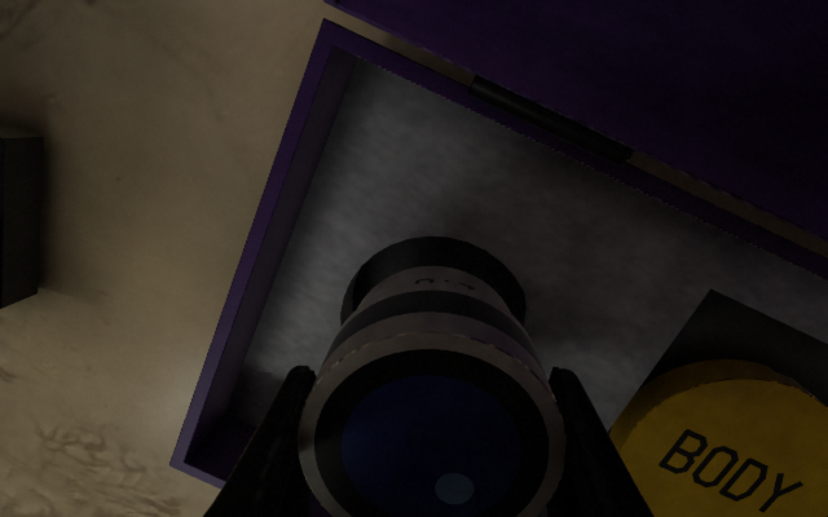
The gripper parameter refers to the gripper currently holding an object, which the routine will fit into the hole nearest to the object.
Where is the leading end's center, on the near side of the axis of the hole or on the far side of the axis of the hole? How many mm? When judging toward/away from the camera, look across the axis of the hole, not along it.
2.6 mm to the far side
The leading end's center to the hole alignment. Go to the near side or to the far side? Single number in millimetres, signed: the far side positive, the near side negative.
-2.6
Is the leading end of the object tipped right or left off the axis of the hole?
Left
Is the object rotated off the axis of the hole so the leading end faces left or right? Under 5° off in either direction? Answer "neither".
neither
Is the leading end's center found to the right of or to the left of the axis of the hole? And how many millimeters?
0.4 mm right
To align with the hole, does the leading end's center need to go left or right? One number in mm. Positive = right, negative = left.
-0.4
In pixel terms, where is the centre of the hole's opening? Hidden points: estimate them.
[433, 328]
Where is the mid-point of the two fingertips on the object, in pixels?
[431, 385]
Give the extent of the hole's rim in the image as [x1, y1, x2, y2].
[341, 236, 531, 411]
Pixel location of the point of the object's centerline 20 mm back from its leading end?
[431, 382]
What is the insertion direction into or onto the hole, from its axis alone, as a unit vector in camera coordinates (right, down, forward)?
[0.11, -0.29, 0.95]
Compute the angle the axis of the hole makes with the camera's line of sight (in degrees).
26
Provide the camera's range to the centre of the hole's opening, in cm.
14.5 cm
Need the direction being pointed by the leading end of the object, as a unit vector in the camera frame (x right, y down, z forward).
[0.05, -0.30, 0.95]
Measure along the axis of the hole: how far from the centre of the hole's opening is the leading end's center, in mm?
5.1 mm
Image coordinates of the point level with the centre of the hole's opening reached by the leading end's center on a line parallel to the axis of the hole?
[433, 336]
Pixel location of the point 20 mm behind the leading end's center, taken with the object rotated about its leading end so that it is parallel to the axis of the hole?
[426, 381]
